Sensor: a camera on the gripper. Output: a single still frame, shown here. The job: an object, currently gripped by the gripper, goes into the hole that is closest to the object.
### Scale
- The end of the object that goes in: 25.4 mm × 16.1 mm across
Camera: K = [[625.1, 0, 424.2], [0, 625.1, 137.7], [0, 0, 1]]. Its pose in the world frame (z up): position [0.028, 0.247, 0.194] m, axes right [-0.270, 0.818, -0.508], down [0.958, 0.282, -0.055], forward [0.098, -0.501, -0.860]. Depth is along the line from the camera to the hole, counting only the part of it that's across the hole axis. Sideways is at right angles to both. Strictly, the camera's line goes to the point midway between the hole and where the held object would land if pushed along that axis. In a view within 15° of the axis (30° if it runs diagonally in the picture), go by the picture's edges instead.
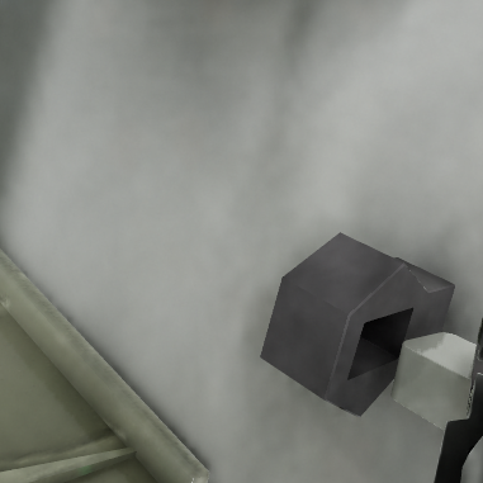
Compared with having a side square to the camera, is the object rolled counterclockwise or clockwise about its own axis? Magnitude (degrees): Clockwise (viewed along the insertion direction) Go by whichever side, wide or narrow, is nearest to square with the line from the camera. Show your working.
Across its leading end, its midline runs from (411, 386) to (422, 335)
Square to the camera, that would run from (404, 386) to (428, 336)
So it's rolled about 25° counterclockwise
Answer: 25° counterclockwise

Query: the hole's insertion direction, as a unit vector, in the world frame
[0.00, -1.00, 0.00]

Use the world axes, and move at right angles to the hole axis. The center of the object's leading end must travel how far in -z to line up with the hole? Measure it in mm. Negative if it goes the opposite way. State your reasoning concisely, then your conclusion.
Move down in the image ≈ 0.1 mm, along [0.89, 0.00, 0.45]
Move away from the camera ≈ -13.3 mm, along [0.45, 0.00, -0.89]
z: 0.1 × 0.45 + -13.3 × -0.89 = 11.9 mm
Answer: -11.9

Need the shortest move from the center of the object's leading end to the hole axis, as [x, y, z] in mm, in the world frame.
[-6.0, 0.0, 11.9]

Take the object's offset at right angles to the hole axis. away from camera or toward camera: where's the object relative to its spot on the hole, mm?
away from camera, 13.3 mm

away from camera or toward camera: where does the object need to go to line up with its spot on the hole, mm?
toward camera, 13.3 mm

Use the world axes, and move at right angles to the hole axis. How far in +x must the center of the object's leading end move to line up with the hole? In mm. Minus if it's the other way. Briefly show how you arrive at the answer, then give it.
Move down in the image ≈ 0.1 mm, along [0.89, 0.00, 0.45]
Move away from the camera ≈ -13.3 mm, along [0.45, 0.00, -0.89]
x: 0.1 × 0.89 + -13.3 × 0.45 = -5.9 mm
Answer: -5.9

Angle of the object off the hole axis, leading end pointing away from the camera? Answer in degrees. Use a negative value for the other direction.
9

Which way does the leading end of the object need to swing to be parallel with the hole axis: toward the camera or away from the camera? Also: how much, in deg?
9° toward

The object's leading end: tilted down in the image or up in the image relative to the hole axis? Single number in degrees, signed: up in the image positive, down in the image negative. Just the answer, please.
-1

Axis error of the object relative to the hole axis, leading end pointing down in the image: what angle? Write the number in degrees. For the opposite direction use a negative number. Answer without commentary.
1
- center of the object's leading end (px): (416, 360)
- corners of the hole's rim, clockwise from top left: (363, 322), (414, 307), (398, 358), (347, 380)
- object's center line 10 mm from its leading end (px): (442, 374)
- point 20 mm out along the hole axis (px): (439, 374)
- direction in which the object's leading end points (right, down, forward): [-0.76, -0.19, 0.62]
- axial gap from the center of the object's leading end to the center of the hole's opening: 6.7 mm
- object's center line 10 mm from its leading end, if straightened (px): (444, 376)
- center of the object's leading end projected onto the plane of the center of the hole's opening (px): (399, 350)
